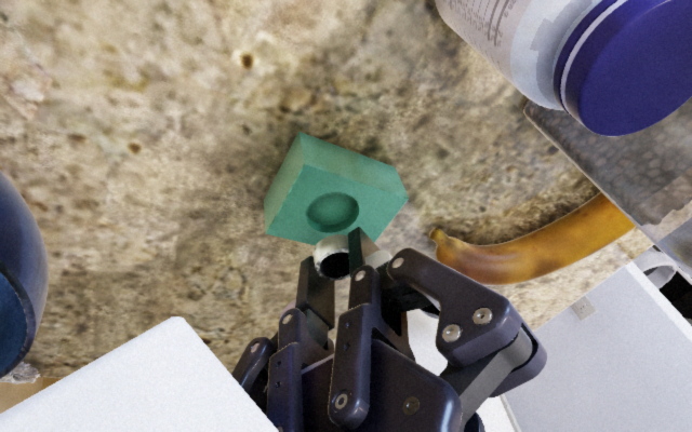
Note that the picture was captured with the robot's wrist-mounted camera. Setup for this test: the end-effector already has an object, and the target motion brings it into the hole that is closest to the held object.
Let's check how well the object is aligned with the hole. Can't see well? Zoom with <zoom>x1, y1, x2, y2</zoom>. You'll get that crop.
<zoom>240, 150, 380, 290</zoom>
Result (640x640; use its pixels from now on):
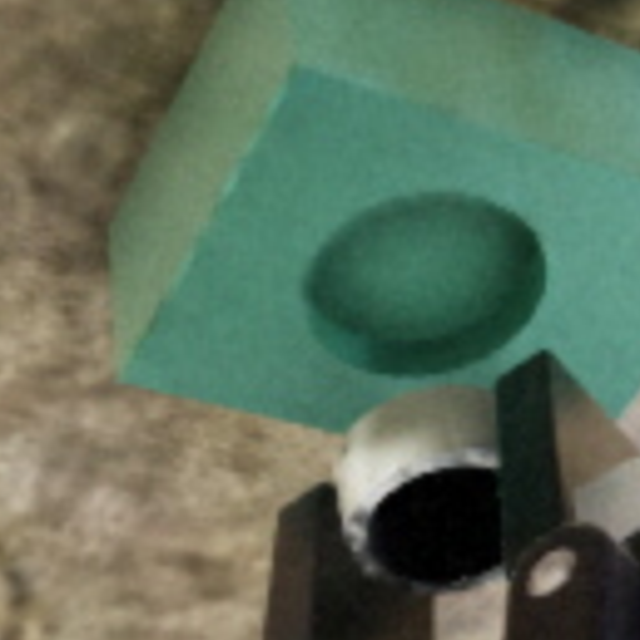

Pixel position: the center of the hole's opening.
[425, 288]

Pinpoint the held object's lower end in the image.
[437, 456]

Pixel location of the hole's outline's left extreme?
[303, 315]

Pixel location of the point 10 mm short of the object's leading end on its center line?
[451, 521]

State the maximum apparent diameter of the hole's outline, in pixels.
249 px

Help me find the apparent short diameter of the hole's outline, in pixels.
180 px

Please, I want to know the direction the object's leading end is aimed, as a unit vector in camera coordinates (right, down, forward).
[-0.17, -0.66, 0.73]

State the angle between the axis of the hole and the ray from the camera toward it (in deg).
43°

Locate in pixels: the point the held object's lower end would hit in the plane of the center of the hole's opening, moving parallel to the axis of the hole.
[411, 338]

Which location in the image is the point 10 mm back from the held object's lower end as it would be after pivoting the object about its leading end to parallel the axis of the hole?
[452, 522]

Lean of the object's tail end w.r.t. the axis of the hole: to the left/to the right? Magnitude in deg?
0°

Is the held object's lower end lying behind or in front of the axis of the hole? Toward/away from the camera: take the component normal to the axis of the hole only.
behind
